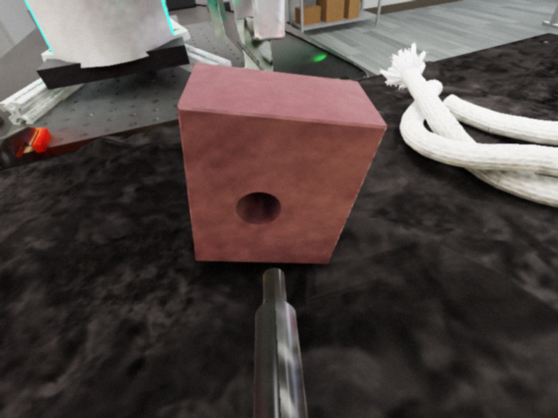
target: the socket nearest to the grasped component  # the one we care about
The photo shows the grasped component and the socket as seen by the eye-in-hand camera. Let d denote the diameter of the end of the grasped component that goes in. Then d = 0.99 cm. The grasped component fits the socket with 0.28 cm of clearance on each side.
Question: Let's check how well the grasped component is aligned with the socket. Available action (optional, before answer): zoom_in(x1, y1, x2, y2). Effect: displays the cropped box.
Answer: zoom_in(140, 120, 420, 400)
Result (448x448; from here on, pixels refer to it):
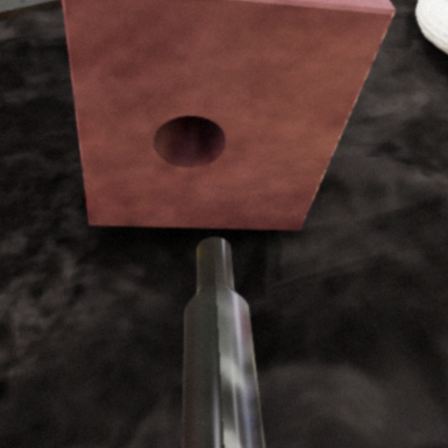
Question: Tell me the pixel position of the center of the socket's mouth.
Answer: [190, 143]
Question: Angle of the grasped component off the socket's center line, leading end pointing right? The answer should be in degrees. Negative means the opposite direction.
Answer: 1
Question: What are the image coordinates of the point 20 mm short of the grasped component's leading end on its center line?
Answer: [218, 354]
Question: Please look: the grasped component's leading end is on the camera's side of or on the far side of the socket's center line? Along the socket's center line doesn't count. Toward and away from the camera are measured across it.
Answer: Far side
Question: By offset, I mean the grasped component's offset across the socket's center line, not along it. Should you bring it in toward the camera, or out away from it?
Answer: In toward the camera
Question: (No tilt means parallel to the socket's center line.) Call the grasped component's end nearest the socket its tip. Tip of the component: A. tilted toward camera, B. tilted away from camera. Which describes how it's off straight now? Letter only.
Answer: B
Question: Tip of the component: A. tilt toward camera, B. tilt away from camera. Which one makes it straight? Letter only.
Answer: A
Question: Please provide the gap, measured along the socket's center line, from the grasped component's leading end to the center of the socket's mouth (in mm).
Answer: 25
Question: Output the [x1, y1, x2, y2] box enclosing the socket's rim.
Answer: [153, 115, 226, 167]
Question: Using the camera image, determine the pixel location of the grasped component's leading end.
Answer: [213, 248]
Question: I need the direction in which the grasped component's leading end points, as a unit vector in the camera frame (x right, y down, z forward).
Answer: [-0.05, -0.56, 0.83]
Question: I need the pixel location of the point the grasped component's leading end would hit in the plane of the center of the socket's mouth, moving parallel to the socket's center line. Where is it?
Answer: [208, 147]
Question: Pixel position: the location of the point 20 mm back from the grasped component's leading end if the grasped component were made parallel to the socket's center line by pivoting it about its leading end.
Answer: [220, 366]
